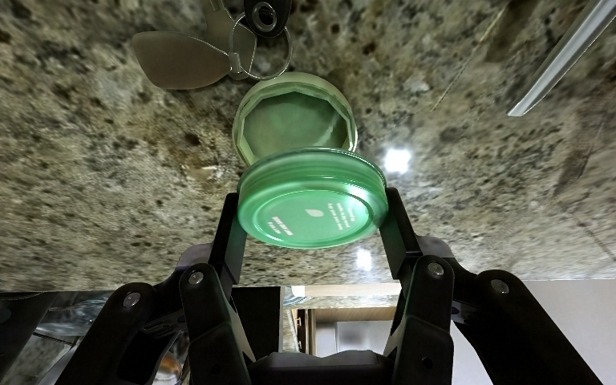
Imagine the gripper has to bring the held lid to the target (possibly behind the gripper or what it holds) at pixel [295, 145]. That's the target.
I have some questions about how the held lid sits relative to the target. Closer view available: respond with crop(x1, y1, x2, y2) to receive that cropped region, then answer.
crop(180, 0, 440, 260)
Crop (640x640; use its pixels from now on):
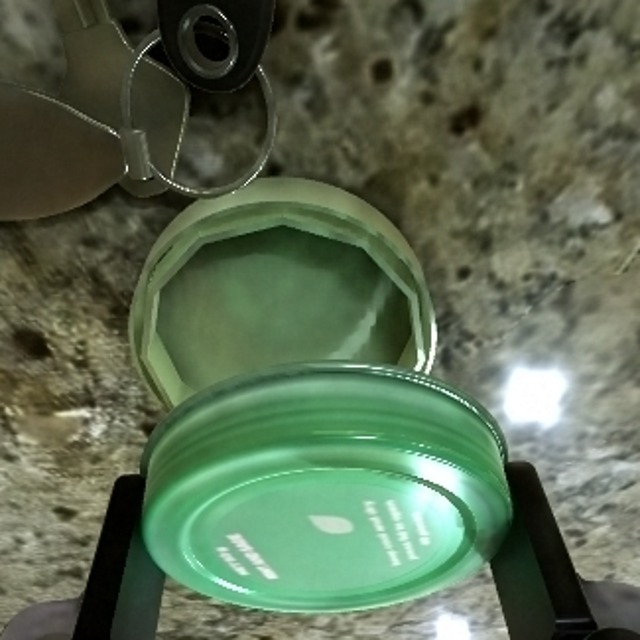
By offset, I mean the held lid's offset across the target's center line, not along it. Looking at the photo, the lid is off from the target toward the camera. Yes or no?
No
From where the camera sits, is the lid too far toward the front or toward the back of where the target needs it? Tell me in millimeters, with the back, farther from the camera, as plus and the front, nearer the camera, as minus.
+11.0 mm
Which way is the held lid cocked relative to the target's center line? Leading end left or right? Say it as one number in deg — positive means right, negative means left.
-1
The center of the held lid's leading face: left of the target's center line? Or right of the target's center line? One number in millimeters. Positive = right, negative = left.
8.2
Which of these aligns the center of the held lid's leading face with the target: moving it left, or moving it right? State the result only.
Left
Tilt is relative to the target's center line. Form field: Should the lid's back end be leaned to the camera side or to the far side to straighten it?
The back end should be leaned 9° to the camera side.
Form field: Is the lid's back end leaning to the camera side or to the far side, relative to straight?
The back end leans 9° to the far side.
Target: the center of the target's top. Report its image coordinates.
(284, 359)
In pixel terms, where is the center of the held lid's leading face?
(324, 485)
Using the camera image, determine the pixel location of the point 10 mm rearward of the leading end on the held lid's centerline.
(326, 528)
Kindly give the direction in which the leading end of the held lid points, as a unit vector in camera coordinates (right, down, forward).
[-0.03, -0.83, 0.56]
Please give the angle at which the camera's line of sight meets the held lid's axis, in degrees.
57°
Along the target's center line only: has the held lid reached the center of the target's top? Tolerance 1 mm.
No
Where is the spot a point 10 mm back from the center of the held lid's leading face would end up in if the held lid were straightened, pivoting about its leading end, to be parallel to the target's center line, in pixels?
(325, 524)
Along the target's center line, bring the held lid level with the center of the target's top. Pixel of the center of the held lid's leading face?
(320, 397)
